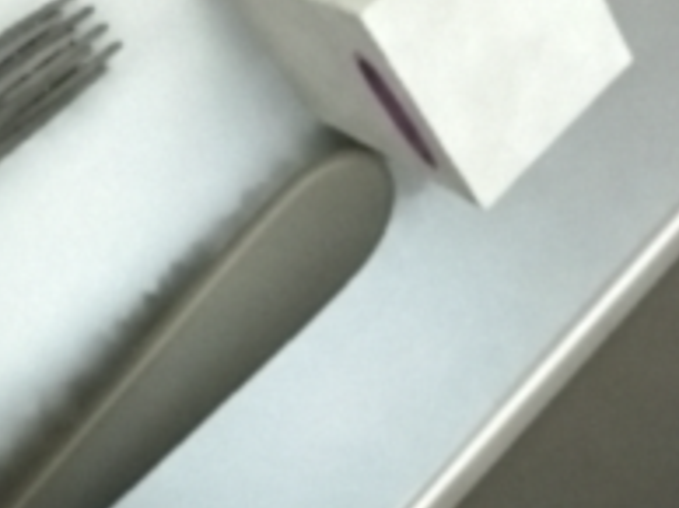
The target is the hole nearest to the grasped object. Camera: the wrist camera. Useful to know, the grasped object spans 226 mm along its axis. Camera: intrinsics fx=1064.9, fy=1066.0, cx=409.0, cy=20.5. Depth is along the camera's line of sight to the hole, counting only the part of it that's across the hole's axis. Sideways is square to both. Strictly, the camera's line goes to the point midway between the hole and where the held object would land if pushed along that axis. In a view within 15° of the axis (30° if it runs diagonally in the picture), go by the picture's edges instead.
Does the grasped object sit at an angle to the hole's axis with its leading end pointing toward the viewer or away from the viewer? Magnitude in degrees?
toward, 1°
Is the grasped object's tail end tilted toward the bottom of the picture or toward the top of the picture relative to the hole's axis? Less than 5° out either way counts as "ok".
ok
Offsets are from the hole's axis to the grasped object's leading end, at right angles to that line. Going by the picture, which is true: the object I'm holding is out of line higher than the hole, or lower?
lower
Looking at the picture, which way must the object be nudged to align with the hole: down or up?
Up
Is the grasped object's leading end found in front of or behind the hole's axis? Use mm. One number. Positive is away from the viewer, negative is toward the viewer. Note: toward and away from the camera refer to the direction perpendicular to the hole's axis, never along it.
-0.4
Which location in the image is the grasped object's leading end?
[385, 163]
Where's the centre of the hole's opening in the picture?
[395, 112]
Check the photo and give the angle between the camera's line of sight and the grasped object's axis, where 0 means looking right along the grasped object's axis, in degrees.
78°
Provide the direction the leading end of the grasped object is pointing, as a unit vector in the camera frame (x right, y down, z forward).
[0.69, -0.65, 0.31]
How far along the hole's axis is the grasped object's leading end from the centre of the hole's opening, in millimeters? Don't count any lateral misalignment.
6.6 mm
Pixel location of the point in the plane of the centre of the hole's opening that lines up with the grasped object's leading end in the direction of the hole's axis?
[416, 133]
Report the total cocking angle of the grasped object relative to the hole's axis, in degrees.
1°
